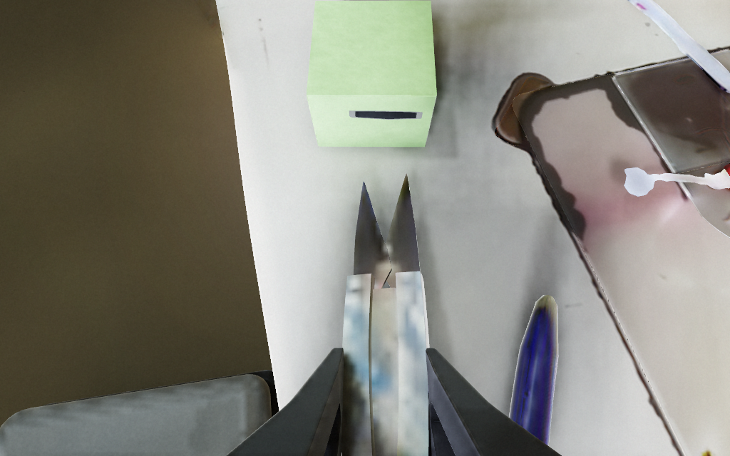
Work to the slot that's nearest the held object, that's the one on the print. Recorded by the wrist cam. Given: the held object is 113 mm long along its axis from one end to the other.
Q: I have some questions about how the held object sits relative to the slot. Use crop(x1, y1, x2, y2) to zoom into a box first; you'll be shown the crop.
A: crop(150, 60, 510, 420)
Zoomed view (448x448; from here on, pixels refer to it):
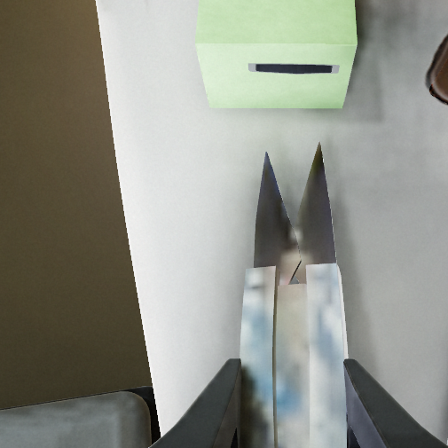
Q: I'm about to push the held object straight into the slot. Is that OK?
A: Not yet. Swing the held object's back end 9 degrees away from the viewer, pivoting on its leading end. Shift the held object 0.5 cm toward the viewer. Then guide it straight in.
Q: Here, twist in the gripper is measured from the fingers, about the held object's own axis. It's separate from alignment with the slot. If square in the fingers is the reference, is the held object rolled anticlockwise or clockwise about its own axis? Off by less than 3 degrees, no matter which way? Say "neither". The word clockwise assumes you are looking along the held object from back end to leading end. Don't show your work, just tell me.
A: anticlockwise
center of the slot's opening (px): [293, 69]
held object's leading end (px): [293, 146]
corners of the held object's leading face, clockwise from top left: [265, 149], [320, 141], [321, 144], [266, 151]
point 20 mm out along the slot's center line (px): [293, 124]
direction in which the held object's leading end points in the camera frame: [0.01, -0.86, 0.51]
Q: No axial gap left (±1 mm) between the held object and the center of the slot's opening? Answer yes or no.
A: no
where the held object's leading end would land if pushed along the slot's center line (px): [293, 79]
